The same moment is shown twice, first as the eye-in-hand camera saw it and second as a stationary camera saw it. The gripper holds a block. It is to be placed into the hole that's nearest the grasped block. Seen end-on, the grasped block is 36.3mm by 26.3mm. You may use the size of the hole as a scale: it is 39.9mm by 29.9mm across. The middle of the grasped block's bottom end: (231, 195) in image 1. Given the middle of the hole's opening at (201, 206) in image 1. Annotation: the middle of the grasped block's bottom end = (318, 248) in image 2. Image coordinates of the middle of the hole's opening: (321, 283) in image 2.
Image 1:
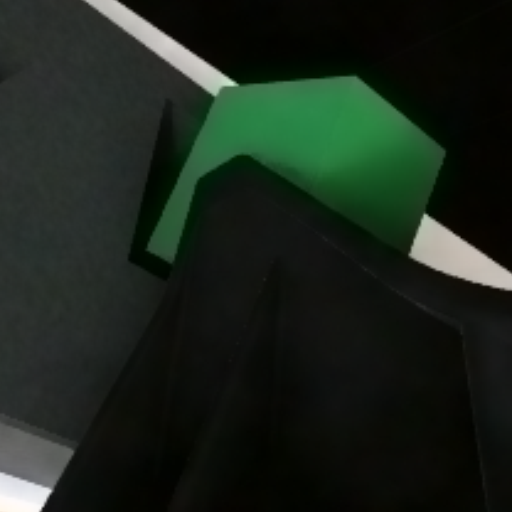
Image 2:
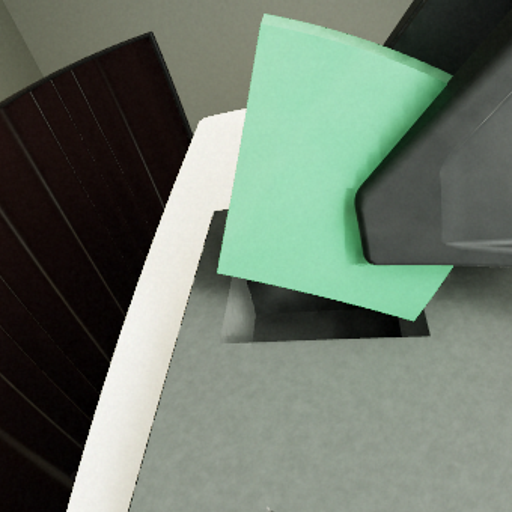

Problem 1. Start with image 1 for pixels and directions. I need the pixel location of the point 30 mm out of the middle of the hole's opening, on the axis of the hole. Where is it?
(308, 160)
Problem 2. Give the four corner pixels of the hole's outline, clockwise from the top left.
(166, 97), (260, 163), (238, 320), (127, 260)
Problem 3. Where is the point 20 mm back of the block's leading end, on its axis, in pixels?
(294, 201)
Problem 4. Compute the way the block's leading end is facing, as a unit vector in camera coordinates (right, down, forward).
[-0.59, 0.00, 0.81]
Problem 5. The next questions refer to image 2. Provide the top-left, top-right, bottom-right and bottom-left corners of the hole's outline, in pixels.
(237, 249), (401, 237), (430, 336), (219, 344)
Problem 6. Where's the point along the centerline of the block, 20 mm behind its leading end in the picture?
(353, 157)
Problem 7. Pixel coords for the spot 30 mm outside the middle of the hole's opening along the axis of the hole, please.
(302, 147)
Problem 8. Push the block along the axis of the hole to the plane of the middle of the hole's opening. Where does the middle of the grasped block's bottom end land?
(322, 283)
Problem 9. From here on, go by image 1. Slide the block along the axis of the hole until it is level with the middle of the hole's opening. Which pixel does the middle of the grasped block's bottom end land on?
(202, 207)
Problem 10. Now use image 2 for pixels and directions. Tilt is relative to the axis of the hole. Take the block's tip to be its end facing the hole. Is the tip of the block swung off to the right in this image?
No.
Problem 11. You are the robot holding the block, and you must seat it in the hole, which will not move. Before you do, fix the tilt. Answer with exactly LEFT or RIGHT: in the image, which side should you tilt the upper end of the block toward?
LEFT
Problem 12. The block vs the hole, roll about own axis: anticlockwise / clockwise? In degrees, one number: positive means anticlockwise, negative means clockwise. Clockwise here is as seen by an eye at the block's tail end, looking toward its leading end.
1
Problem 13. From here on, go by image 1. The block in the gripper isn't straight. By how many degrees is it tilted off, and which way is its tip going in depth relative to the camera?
17°, tip away from the camera
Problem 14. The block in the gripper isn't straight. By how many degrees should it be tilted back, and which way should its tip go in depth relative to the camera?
17°, tip toward the camera
